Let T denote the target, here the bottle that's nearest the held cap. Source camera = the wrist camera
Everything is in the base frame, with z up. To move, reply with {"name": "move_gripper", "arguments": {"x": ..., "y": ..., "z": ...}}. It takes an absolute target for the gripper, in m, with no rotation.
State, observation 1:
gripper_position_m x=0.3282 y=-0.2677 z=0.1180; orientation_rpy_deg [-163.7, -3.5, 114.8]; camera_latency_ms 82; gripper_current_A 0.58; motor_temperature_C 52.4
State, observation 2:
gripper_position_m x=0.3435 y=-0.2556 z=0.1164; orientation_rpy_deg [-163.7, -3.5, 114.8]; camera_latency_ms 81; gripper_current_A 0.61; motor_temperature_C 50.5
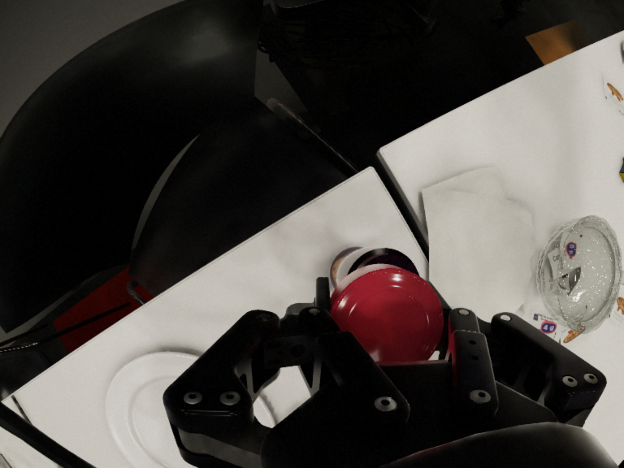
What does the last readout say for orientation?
[-163.7, -3.5, 114.8]
